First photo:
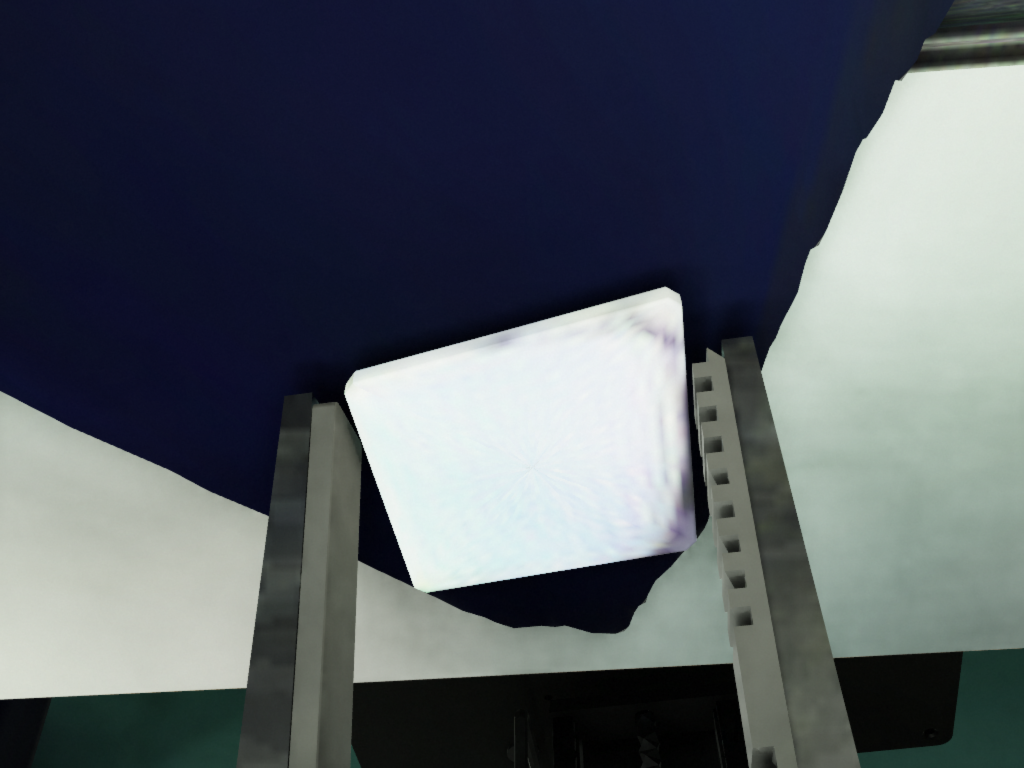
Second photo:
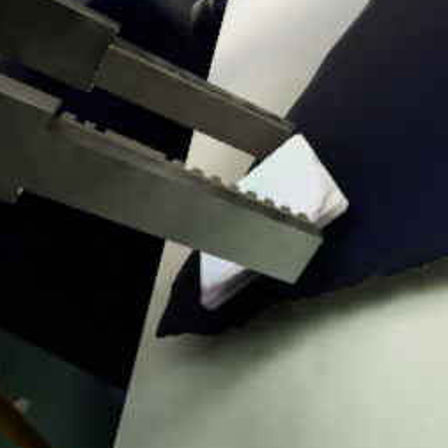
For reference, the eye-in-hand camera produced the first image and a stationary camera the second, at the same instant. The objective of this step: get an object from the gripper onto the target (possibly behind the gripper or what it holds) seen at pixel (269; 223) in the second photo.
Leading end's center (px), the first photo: (533, 447)
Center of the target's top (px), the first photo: (527, 444)
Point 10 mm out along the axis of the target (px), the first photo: (528, 495)
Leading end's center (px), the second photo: (268, 214)
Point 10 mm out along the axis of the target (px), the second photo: (243, 199)
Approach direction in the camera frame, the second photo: [0.63, 0.67, 0.39]
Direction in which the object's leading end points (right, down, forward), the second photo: [0.64, 0.66, 0.39]
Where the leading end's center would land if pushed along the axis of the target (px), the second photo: (275, 221)
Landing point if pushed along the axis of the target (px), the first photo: (533, 432)
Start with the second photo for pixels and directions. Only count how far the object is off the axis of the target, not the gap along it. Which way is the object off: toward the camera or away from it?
Toward the camera, 1.8 mm.
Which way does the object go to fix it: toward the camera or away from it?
Away from the camera, 1.8 mm.
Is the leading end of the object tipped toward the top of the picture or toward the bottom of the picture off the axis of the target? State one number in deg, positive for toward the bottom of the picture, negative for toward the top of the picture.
0
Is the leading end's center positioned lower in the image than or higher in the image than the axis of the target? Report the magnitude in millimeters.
Higher, 1.4 mm
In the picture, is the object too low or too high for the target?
It's too high in the picture.
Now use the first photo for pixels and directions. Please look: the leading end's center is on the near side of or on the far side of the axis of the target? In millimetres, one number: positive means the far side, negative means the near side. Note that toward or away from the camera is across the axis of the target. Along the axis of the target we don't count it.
-2.1
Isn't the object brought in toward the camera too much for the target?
Yes
